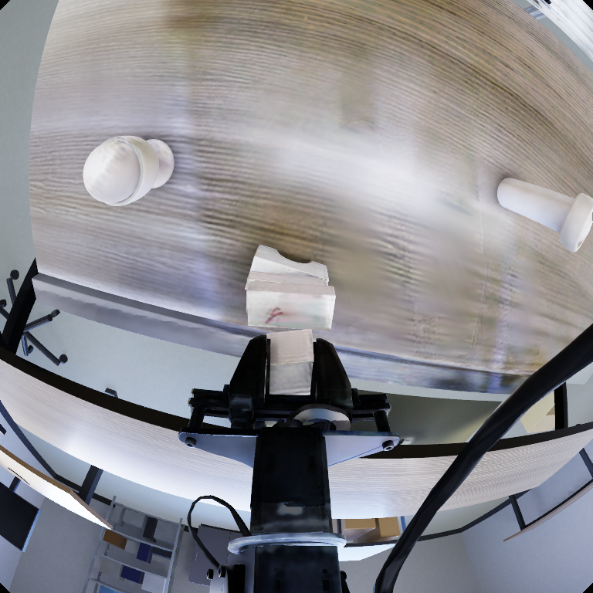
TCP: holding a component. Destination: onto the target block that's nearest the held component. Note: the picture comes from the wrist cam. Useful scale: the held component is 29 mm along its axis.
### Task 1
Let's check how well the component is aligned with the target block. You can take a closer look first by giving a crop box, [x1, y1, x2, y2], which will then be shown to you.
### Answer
[200, 230, 370, 400]
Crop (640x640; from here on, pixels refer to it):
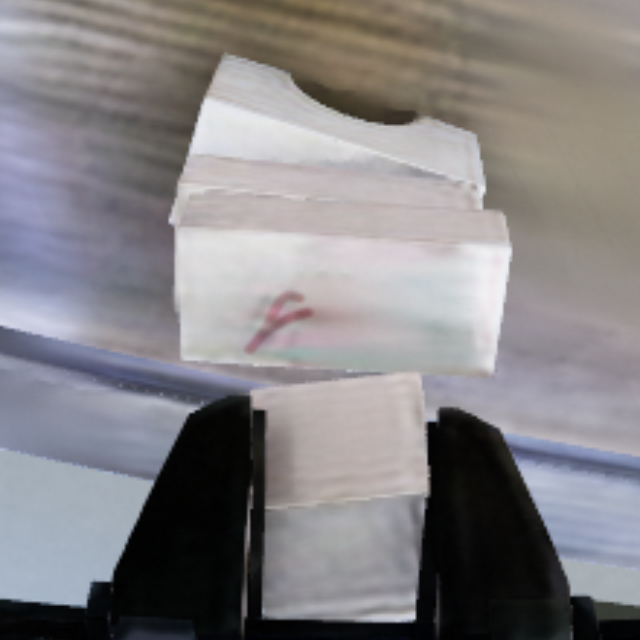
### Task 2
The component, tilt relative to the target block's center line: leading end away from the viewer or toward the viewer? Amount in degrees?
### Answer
1° toward
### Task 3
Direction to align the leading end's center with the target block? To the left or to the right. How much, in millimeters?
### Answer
2 mm left
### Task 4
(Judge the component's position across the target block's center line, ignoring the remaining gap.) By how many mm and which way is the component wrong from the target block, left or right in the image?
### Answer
2 mm right
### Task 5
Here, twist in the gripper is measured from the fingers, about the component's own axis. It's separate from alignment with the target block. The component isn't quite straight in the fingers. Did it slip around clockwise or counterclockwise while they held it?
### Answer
It slipped around counterclockwise, 11 degrees.
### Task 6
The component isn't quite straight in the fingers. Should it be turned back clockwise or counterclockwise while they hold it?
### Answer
It should be turned back clockwise, 11 degrees.
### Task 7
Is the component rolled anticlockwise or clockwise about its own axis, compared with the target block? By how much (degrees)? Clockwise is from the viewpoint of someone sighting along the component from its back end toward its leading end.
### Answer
11° anticlockwise
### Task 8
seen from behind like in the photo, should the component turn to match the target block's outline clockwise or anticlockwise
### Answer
clockwise
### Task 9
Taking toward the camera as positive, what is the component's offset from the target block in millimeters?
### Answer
-13 mm
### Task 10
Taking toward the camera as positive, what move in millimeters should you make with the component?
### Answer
13 mm
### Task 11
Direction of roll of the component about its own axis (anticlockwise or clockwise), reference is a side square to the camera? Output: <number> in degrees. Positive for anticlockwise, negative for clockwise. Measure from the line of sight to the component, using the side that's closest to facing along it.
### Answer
9
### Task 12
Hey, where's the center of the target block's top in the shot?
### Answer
[340, 307]
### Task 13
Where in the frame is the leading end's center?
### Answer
[345, 442]
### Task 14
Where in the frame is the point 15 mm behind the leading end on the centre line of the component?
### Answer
[345, 503]
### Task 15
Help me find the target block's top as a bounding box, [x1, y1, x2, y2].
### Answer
[175, 227, 512, 380]
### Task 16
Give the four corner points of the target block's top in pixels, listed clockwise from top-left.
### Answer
[175, 227], [512, 247], [493, 380], [180, 362]
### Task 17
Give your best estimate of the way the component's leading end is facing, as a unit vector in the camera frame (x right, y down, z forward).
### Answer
[-0.01, -0.51, 0.86]
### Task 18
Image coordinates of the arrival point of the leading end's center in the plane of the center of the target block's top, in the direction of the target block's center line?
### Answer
[349, 366]
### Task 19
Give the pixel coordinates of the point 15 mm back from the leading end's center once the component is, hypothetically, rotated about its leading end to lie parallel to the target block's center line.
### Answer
[342, 502]
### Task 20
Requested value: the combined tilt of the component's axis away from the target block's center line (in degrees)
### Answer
2
